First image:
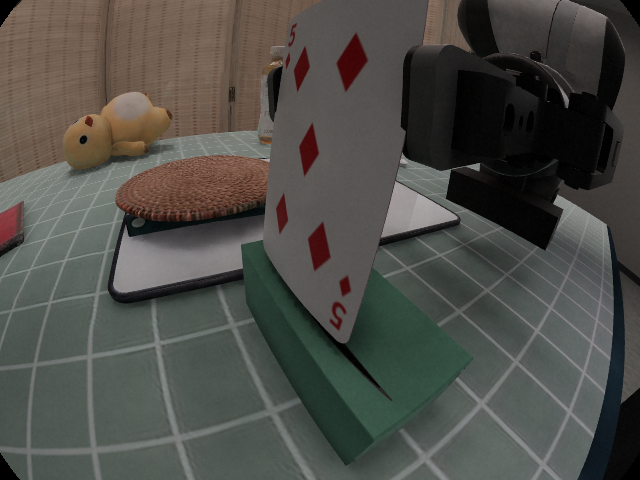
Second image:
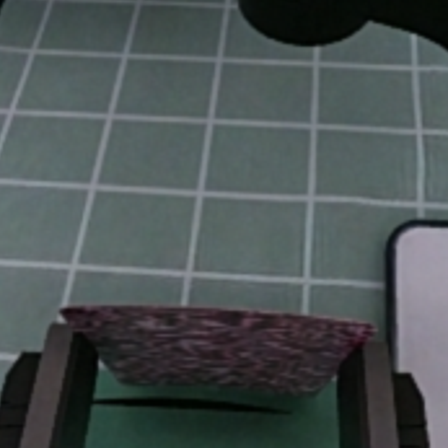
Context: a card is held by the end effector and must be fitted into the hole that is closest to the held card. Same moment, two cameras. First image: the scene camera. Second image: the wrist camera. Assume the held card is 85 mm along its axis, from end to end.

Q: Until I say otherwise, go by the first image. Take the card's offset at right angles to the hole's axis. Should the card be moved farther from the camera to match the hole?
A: No
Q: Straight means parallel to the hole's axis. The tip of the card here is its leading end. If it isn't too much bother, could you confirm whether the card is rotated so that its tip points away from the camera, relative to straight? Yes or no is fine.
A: No
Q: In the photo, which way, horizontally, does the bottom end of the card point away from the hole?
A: Left
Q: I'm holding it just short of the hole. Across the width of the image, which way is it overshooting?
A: To the left.
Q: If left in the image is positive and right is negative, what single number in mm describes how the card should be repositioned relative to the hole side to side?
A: -9.2 mm
